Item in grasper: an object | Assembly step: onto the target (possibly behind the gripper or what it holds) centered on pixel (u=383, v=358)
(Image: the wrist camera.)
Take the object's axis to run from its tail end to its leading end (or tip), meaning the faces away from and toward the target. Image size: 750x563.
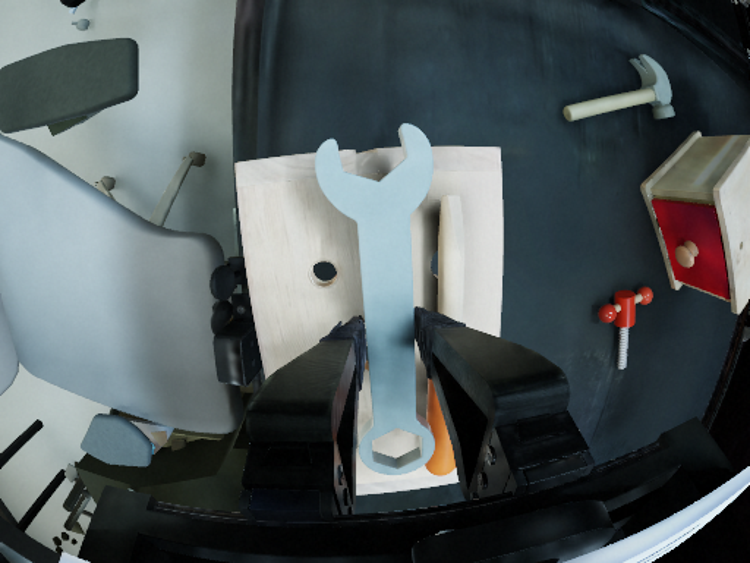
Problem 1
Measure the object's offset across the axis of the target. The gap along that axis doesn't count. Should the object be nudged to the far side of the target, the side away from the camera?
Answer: Yes

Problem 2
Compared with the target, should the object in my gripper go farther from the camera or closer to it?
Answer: It should go farther from the camera.

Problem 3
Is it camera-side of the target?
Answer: Yes.

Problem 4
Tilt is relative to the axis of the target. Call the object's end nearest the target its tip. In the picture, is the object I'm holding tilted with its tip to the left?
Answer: No

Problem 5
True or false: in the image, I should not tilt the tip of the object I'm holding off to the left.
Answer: False

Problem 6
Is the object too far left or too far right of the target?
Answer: right

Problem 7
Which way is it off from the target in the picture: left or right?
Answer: Right
